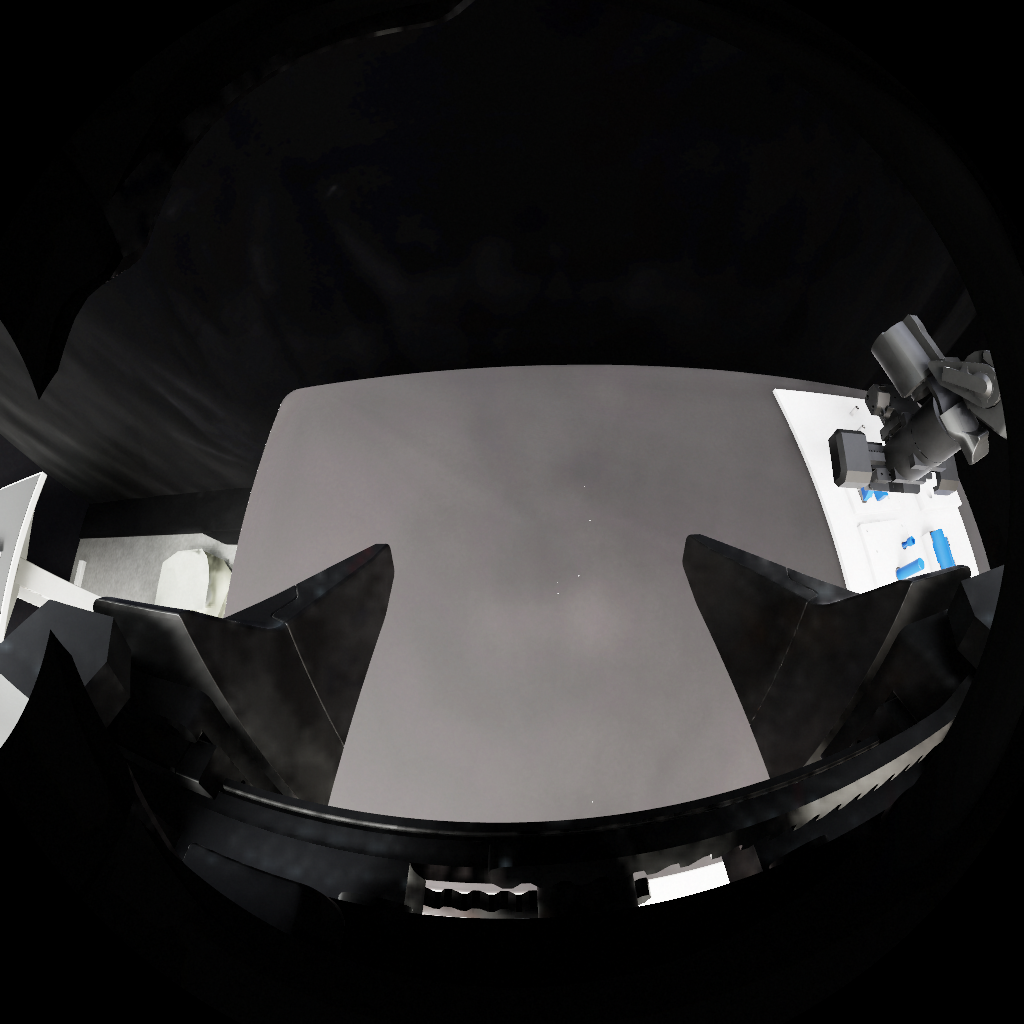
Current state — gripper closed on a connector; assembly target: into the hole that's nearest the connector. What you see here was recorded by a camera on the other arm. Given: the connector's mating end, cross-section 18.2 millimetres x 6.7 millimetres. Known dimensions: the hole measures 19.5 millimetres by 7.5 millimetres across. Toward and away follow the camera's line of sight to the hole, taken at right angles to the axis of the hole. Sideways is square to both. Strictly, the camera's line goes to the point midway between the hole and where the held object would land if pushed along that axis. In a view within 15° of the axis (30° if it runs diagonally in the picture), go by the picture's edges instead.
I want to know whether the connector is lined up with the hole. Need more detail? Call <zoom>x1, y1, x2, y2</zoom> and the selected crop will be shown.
<zoom>810, 460, 910, 560</zoom>
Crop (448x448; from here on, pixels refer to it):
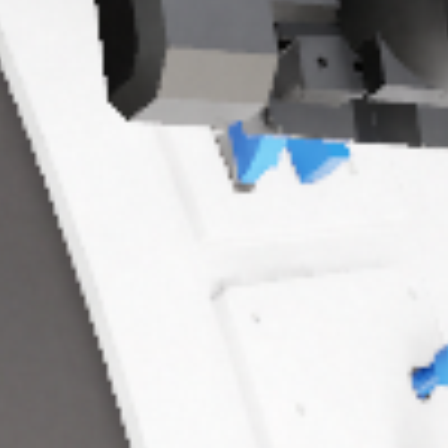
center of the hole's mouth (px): (232, 156)
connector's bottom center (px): (242, 155)
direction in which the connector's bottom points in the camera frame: [0.29, 0.49, 0.82]
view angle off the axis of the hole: 54°
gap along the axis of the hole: 5 mm
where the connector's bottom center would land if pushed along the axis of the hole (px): (232, 163)
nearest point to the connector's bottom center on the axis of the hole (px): (242, 147)
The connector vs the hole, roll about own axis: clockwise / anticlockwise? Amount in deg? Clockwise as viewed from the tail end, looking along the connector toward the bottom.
Unclear from this view: probably between 24° clockwise and 9° anticlockwise. I'd look again from closer, or from another side.
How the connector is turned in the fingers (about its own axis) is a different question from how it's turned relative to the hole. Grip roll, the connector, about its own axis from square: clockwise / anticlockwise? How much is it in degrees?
Hard to tell from this view: somewhere between 8° clockwise and 24° anticlockwise. I'd look again from closer, or from another side.
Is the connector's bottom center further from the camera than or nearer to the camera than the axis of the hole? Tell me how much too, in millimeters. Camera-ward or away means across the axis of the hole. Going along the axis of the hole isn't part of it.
Unclear from this view: somewhere between 5 mm nearer and 6 mm further. A closer look or another angle would help.
